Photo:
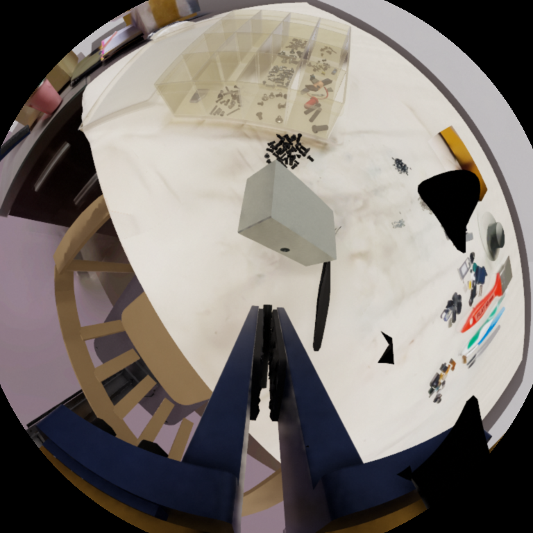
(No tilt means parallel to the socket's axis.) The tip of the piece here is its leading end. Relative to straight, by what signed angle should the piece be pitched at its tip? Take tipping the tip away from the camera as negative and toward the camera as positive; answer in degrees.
-4°

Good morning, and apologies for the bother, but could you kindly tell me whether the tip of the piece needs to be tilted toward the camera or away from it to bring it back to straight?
Away

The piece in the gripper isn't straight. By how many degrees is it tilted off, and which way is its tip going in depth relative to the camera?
4°, tip toward the camera

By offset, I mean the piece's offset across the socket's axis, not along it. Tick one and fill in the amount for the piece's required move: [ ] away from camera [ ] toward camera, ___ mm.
Away from camera, 3.3 mm

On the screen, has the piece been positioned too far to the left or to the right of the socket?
It has been positioned too far to the left.

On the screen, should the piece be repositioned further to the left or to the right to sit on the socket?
It should be repositioned further to the right.
